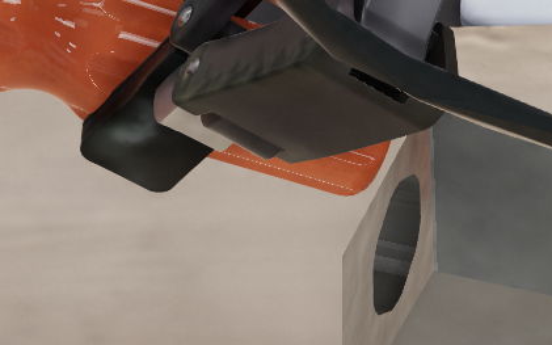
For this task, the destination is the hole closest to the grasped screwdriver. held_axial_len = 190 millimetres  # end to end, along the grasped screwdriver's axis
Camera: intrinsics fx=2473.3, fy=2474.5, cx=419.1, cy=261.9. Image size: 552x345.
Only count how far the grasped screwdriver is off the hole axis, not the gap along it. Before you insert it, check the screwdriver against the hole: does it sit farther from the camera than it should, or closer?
Farther
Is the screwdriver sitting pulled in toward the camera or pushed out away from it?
Pushed out away from the camera, 6.0 mm.
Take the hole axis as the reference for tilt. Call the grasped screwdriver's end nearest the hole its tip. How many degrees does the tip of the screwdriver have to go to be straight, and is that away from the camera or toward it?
2°, away from the camera
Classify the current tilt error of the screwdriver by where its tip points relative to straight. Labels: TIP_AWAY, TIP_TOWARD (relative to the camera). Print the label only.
TIP_TOWARD
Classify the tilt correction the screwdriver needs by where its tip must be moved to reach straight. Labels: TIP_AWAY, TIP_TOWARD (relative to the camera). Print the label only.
TIP_AWAY
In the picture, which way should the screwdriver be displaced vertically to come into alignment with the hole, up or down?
Down
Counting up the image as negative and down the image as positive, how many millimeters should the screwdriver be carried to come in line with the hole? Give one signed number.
+21.7 mm
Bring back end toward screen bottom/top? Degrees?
Toward screen bottom, 4°
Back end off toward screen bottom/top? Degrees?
Toward screen top, 4°
